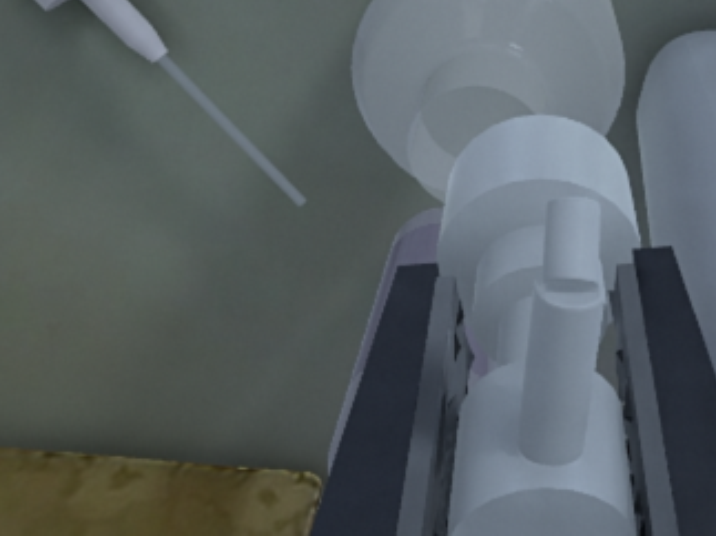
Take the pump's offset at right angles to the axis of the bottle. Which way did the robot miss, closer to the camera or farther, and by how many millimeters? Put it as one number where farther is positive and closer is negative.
+5.3 mm
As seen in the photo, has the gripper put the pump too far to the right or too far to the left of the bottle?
It has put it too far to the right.
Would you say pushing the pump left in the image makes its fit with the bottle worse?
No
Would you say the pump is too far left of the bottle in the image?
No
